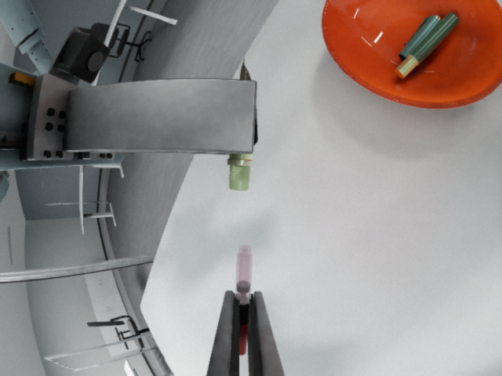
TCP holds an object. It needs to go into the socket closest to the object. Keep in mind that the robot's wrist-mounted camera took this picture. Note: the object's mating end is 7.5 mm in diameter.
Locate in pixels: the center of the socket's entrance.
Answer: (238, 189)

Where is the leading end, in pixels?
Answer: (245, 246)

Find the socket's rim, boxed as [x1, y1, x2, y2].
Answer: [230, 188, 247, 190]

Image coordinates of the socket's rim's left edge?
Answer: (230, 188)

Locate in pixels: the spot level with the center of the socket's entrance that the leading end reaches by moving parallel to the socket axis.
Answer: (248, 190)

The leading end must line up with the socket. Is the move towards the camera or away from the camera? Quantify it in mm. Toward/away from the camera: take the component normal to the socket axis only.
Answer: Unclear from this view: probably between 0.0 mm and 16.0 mm away. I'd look again from closer, or from another side.

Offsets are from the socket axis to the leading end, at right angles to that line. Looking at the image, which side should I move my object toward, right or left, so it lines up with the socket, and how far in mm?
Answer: Left, 4.2 mm

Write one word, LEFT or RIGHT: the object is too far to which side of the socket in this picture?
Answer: RIGHT
